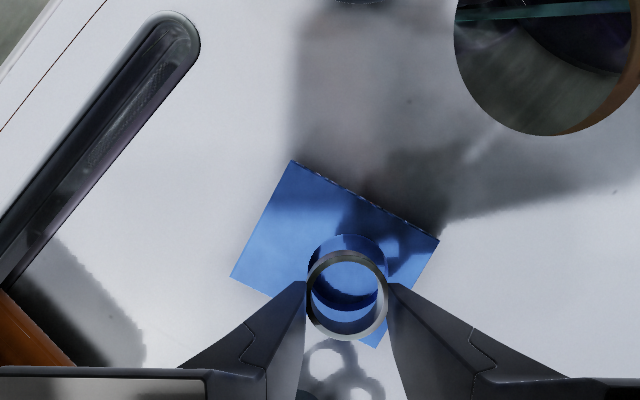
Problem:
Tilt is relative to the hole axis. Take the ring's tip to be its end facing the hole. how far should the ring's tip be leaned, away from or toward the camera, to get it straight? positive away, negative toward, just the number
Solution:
-8°
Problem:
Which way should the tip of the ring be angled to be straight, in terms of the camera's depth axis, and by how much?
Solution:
Toward the camera, 8°
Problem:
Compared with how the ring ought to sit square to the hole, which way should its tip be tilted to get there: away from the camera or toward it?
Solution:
Toward it
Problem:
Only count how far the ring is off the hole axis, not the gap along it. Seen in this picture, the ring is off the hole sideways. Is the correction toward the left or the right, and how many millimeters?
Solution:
Toward the right, 2.7 mm
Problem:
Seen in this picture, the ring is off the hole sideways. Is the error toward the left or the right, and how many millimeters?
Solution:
Toward the left, 2.7 mm
